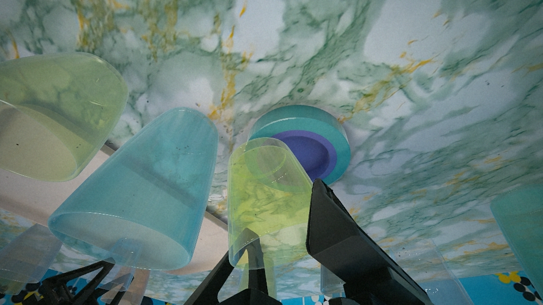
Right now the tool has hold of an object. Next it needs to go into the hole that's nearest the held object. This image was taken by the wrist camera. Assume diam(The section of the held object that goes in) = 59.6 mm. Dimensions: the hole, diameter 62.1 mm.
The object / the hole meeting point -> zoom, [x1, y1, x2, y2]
[140, 85, 360, 305]
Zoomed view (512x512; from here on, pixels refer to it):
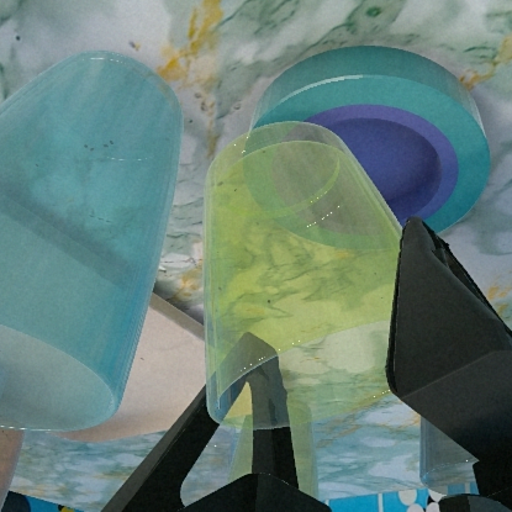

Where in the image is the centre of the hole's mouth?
[363, 177]

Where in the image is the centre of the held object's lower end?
[277, 171]

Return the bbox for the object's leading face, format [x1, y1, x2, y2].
[205, 118, 344, 215]

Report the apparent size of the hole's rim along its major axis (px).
155 px

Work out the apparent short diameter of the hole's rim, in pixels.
108 px

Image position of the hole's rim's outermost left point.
[287, 172]

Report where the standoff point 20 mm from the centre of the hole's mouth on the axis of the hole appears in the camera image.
[363, 215]

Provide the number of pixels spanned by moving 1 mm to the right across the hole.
2.5

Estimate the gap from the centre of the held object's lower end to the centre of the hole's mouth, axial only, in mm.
9 mm

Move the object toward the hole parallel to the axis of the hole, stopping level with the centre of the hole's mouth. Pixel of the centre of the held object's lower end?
[279, 155]

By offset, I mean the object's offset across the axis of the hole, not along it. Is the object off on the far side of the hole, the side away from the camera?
No

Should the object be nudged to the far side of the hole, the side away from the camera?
Yes

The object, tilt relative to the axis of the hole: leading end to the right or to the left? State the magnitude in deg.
left, 20°

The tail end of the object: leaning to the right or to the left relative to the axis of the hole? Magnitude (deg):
right, 20°

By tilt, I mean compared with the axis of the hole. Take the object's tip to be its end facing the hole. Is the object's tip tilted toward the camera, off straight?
Yes.

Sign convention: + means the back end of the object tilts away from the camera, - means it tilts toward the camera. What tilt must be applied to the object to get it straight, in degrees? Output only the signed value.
-5
